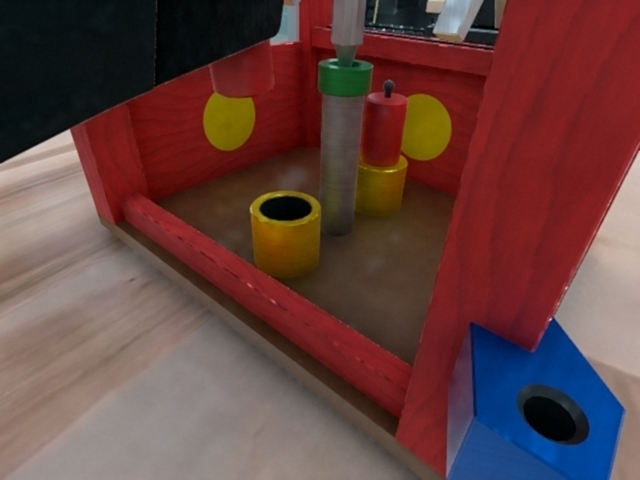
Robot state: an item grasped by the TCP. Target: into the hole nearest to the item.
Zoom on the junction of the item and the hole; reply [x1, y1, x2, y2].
[120, 0, 410, 290]
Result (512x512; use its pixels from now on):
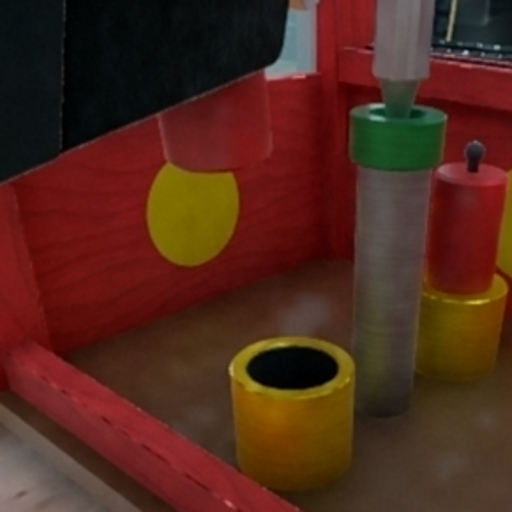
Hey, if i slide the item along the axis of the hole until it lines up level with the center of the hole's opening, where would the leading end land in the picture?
(235, 369)
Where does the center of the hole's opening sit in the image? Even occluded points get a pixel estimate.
(292, 364)
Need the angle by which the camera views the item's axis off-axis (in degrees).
73.4
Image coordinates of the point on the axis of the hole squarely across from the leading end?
(288, 156)
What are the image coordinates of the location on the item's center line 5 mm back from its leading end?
(214, 118)
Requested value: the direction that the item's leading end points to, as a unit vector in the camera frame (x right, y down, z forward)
[0.02, 0.79, 0.62]
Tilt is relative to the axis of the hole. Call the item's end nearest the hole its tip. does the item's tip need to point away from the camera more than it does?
no
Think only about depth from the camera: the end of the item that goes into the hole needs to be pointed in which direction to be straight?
Toward the camera
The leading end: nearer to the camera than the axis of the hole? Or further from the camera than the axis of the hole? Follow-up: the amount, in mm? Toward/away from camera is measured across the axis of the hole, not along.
0.8 mm nearer
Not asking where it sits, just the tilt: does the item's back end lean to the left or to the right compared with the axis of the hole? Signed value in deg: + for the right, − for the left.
-3.5
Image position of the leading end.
(220, 158)
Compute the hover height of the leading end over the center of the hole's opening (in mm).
32.3
